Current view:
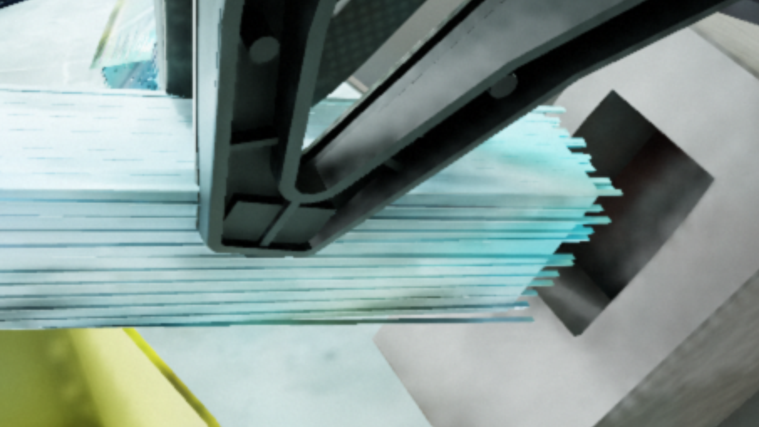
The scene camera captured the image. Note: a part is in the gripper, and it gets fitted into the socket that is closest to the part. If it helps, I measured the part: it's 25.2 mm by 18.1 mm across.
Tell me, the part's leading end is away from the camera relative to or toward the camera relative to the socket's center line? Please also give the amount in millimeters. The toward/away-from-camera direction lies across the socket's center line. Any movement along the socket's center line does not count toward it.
3.7 mm away
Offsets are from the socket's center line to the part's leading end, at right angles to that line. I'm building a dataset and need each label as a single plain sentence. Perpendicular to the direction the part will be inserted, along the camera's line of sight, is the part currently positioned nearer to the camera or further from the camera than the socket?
It is positioned further from the camera.
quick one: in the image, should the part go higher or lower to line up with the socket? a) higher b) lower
a
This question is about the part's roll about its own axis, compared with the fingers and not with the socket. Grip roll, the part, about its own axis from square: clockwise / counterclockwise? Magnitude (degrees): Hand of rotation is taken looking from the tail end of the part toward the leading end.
1.4° clockwise
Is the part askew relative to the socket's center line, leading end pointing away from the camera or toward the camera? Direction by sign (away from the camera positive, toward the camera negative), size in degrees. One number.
-13.7
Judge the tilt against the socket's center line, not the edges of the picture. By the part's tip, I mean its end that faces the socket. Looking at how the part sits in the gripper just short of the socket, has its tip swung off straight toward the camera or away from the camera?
Its tip has swung 13.7° toward the camera.
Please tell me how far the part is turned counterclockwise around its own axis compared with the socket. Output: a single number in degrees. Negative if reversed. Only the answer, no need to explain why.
-5.4
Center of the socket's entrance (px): (593, 214)
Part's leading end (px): (549, 218)
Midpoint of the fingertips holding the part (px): (232, 176)
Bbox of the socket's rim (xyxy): [488, 87, 724, 339]
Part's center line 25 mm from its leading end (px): (392, 218)
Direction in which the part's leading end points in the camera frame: [0.95, -0.01, 0.30]
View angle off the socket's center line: 33.3°
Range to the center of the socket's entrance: 14.6 cm
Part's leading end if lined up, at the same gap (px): (574, 212)
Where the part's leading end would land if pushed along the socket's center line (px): (568, 220)
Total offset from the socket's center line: 3.8 mm
